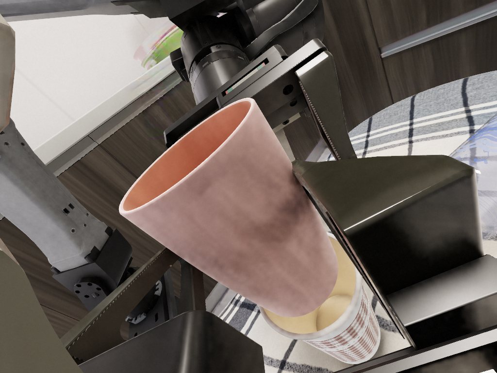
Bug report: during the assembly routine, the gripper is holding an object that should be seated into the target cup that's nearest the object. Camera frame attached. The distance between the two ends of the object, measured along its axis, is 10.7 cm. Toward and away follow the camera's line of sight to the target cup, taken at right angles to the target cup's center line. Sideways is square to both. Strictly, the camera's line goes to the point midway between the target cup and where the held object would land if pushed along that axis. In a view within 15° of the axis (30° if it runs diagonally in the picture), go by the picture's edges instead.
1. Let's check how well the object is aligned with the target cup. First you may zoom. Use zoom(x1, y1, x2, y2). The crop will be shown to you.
zoom(160, 63, 470, 373)
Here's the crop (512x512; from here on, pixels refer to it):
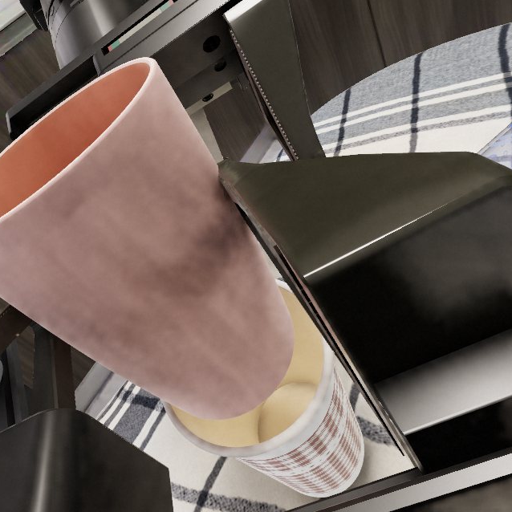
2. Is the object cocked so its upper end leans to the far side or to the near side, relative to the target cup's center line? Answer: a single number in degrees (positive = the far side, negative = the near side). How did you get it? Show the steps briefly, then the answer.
If it were straight, the object would be seen about 38° from end-on
It's seen about 38° from end-on
Its upper end leans 38 - 38 = 0°
=> 0
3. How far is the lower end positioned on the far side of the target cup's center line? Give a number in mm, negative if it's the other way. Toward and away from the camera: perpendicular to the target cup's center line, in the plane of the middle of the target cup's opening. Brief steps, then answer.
Lower end at (222, 342), target cup at (233, 349)
Gap along the axis ≈ 3.8 mm
Pushed straight in, it lands at (226, 347)
Its miss has a component of 6.1 px to the far side
Scale that way ≈ 2.16 px/mm
Offset = 6.1 / 2.16 = 2.8 mm
=> 2.8
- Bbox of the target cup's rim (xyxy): [162, 279, 323, 445]
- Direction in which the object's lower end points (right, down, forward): [0.56, 0.69, 0.47]
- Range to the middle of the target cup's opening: 15.9 cm
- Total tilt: 1 degree
